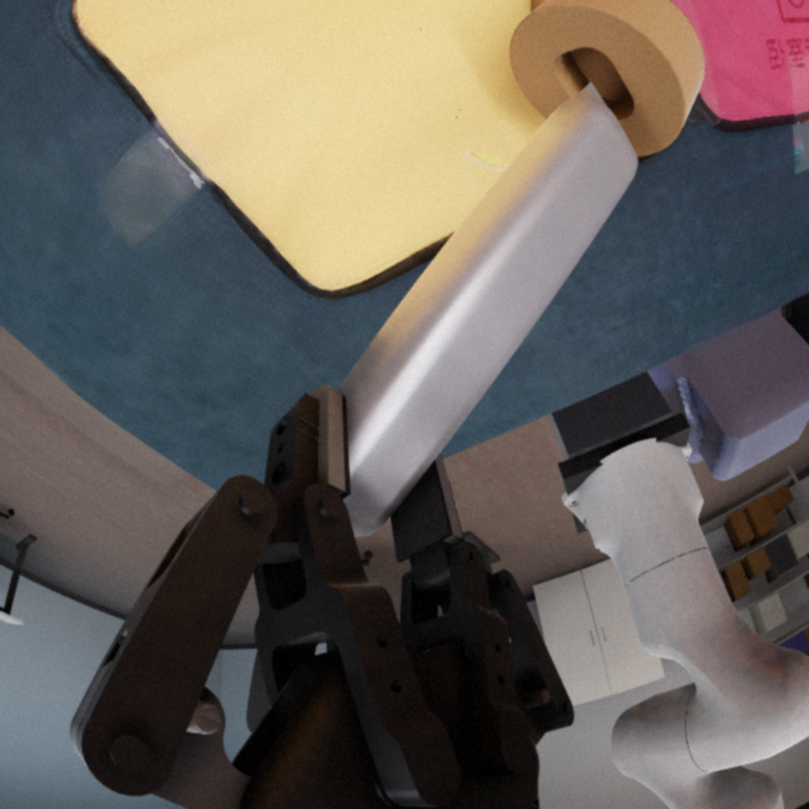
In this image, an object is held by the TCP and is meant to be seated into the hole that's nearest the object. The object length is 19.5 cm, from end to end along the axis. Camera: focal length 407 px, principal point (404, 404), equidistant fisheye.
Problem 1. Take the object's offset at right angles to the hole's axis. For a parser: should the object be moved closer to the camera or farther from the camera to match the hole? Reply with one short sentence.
It should be moved farther from the camera.
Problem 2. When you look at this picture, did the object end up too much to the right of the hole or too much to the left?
right
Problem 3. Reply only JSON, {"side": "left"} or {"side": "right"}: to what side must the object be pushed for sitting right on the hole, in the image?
{"side": "left"}
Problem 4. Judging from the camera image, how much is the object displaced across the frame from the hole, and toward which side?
13.9 mm toward the right
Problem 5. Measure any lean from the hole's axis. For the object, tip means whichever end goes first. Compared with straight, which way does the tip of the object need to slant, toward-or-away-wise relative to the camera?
Away from the camera
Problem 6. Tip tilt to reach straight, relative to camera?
3° away from the camera.
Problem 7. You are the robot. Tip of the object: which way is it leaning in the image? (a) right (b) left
a
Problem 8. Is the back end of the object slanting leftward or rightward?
It slants leftward.
